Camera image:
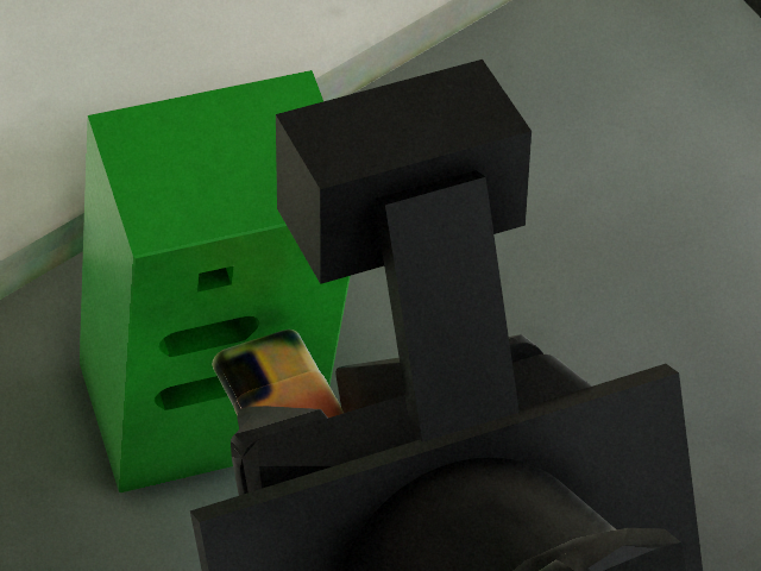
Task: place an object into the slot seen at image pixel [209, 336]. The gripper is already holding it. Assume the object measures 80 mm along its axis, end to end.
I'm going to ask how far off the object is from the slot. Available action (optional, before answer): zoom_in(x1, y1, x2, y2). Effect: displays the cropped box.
zoom_in(110, 160, 420, 470)
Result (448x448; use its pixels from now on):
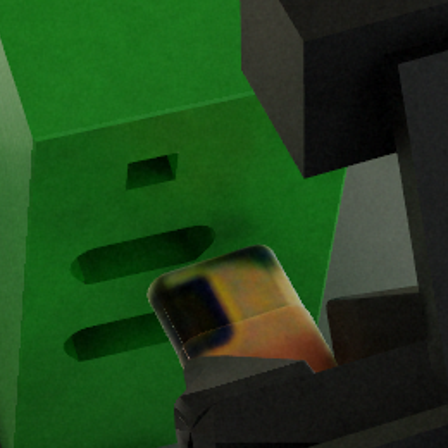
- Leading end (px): [208, 274]
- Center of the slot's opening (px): [142, 255]
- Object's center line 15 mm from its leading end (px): [244, 340]
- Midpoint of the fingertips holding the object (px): [269, 367]
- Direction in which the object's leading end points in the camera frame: [-0.41, -0.70, 0.59]
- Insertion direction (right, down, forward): [-0.31, -0.83, 0.47]
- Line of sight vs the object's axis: 54.0°
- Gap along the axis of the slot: 7.2 mm
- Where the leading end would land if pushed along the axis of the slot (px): [195, 237]
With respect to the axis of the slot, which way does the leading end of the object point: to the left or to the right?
Left
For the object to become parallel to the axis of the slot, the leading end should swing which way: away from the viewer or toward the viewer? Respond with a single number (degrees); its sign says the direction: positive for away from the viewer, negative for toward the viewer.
-8.8
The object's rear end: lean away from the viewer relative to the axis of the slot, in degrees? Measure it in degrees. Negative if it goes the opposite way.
-8.8
